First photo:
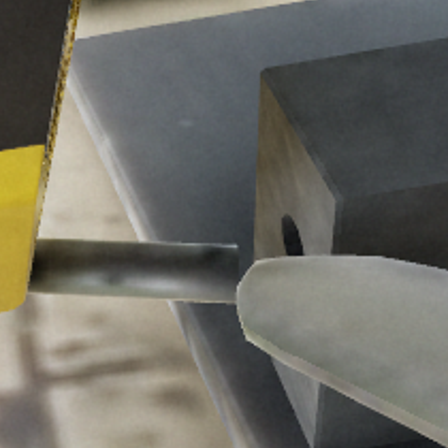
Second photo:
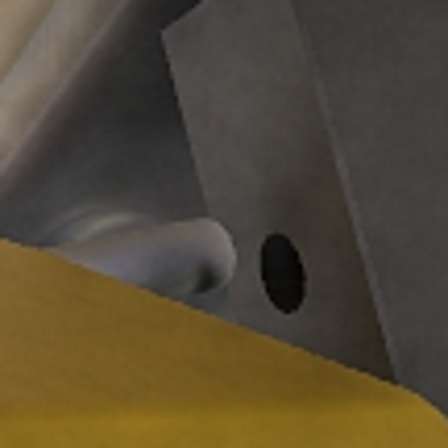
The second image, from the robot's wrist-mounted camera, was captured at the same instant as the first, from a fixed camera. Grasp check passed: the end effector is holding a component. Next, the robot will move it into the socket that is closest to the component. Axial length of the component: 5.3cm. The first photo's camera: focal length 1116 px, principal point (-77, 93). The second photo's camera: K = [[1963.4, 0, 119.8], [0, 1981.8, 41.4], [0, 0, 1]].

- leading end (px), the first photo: (236, 274)
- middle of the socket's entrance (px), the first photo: (293, 245)
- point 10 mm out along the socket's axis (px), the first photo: (198, 260)
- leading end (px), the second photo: (207, 254)
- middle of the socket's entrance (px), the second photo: (281, 273)
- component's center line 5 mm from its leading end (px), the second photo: (160, 264)
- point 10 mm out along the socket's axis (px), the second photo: (171, 297)
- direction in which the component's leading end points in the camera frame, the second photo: [0.74, -0.08, 0.67]
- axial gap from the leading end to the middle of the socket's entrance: 6.0 mm
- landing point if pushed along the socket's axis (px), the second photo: (271, 241)
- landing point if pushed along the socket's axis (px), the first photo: (292, 265)
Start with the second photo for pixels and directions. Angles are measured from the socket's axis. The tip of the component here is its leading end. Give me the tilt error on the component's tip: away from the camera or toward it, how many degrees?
Away from the camera, 15°
